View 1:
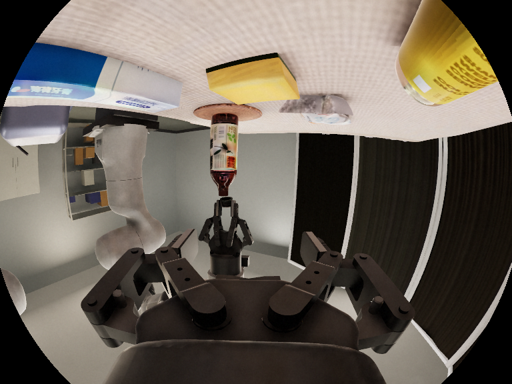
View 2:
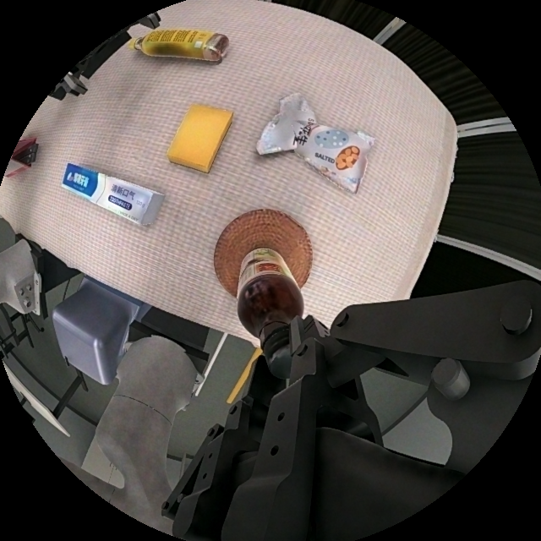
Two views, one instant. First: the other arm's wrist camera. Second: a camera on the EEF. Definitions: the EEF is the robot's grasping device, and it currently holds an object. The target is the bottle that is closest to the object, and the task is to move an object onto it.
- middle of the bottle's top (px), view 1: x=223, y=195
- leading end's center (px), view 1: x=226, y=198
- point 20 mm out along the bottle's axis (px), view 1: x=223, y=203
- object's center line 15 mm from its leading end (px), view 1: x=226, y=204
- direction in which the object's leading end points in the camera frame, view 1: [-0.04, -0.95, -0.30]
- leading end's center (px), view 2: x=285, y=343
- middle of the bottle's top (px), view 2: x=278, y=346
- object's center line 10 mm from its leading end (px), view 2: x=290, y=354
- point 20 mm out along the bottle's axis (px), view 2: x=283, y=367
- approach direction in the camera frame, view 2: [-0.10, -0.31, 0.94]
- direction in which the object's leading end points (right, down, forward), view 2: [-0.23, -0.35, 0.91]
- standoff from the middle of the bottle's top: 0.0067 m
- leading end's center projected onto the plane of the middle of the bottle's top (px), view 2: x=283, y=337
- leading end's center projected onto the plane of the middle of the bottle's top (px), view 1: x=226, y=195
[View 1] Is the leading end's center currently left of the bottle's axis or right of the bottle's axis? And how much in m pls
right, 0.0067 m
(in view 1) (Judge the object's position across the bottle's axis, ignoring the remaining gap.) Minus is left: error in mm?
6.7 mm
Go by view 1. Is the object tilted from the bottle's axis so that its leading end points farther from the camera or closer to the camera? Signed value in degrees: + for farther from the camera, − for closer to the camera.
-6.6
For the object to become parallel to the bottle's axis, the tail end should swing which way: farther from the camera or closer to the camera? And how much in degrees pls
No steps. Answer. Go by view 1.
closer, 6.6°
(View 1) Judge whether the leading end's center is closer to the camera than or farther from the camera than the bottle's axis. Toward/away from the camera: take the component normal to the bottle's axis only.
closer
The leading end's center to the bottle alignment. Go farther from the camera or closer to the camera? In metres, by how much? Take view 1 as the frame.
farther, 0.0044 m
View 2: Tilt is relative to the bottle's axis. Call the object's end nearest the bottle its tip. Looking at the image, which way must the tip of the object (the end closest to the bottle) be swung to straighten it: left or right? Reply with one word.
right
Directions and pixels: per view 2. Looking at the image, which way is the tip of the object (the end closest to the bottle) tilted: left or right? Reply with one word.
left
